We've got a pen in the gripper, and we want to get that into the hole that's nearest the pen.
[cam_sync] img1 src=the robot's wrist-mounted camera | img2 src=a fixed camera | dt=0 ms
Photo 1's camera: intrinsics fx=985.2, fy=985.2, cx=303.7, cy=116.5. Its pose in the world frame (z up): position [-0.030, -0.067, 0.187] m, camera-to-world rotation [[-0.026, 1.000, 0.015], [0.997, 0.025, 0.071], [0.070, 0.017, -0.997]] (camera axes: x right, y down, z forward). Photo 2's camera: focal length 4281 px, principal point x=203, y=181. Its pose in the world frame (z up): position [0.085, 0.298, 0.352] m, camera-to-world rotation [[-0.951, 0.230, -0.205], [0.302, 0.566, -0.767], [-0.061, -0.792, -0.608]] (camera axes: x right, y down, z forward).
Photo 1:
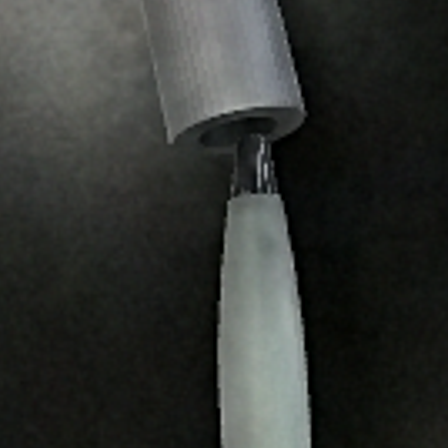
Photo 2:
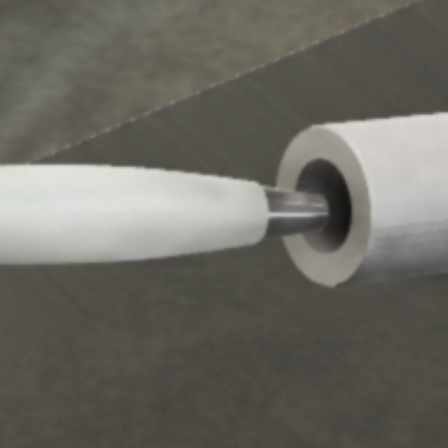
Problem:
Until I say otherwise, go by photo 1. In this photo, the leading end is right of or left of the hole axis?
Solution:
right
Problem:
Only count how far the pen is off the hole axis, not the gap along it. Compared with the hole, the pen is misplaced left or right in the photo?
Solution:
Right
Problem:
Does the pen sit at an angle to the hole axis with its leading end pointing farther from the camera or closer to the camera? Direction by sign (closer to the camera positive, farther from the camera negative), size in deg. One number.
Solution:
0
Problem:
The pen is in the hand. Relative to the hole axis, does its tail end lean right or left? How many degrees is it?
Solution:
10° left
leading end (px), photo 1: x=252, y=137
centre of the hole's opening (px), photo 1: x=238, y=132
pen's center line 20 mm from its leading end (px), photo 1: x=259, y=290
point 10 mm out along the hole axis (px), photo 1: x=255, y=204
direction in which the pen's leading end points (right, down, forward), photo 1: [-0.06, -0.95, 0.30]
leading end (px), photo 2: x=321, y=212
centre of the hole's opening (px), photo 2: x=322, y=206
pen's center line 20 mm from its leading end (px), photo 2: x=160, y=213
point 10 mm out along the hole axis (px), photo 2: x=250, y=214
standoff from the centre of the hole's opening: 0.0013 m
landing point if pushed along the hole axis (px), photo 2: x=330, y=211
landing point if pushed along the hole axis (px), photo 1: x=250, y=129
